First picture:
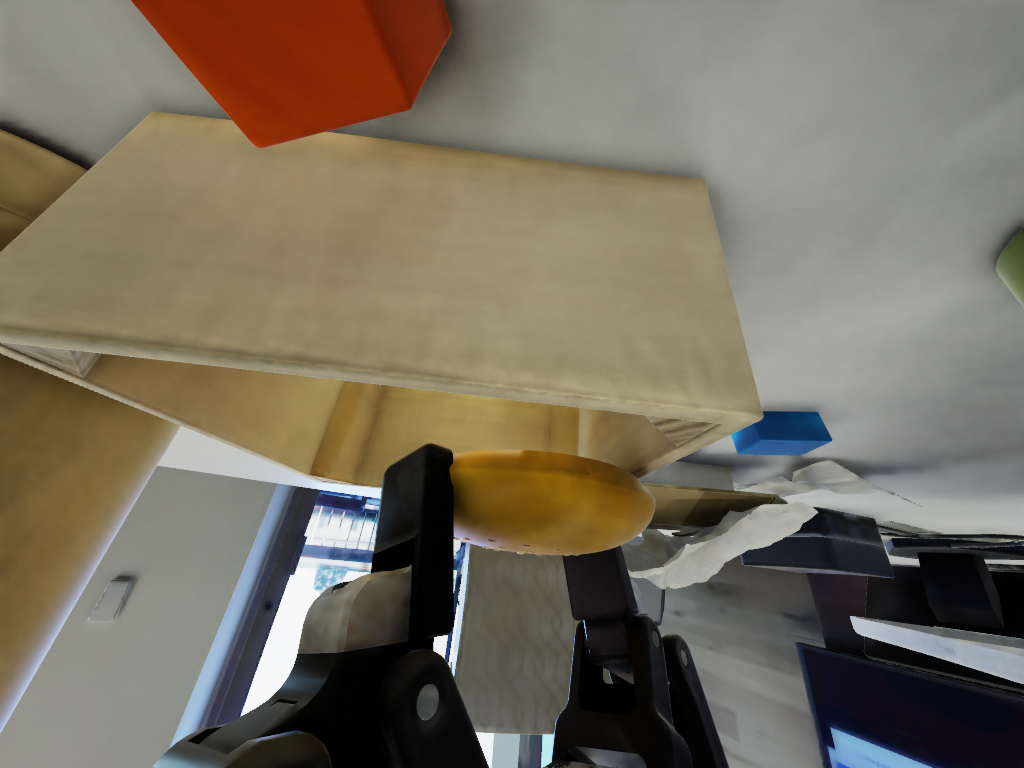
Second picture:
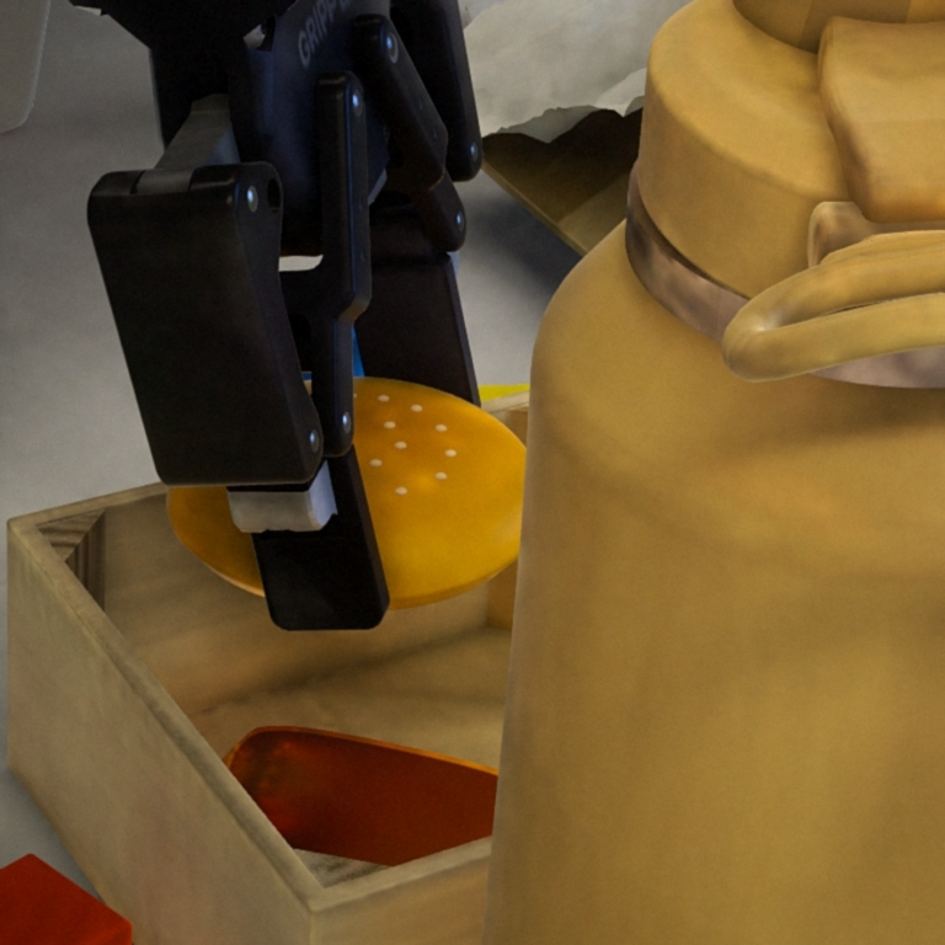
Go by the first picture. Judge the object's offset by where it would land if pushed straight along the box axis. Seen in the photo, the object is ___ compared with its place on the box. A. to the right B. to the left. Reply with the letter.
A
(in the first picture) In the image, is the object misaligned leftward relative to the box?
No
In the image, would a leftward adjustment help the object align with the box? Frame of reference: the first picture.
Yes
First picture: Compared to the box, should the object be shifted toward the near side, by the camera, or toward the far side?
Toward the far side, 6.4 mm.
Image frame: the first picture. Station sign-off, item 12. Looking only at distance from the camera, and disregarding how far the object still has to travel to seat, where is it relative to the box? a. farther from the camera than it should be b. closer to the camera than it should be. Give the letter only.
b
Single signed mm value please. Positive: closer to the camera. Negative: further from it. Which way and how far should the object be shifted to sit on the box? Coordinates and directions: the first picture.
-6.4
